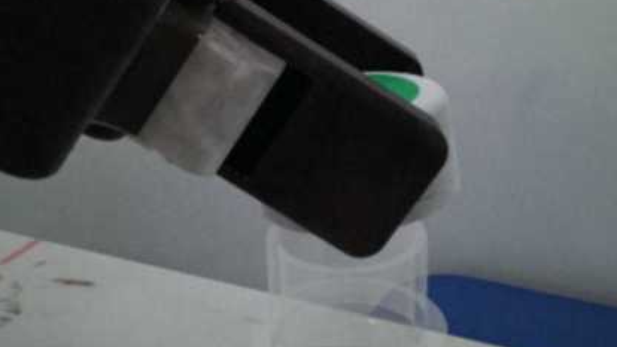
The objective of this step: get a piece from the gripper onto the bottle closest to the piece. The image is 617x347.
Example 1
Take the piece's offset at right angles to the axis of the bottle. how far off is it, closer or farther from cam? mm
farther, 6 mm
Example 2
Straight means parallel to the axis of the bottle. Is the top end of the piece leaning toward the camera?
No
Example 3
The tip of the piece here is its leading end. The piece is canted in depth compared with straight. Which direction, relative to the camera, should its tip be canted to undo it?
Away from the camera
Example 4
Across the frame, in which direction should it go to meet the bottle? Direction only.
left
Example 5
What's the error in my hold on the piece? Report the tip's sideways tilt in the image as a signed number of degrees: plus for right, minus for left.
6°
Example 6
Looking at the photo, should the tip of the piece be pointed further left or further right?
It should be pointed further left.
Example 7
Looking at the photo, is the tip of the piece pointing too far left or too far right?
It's pointing too far right.
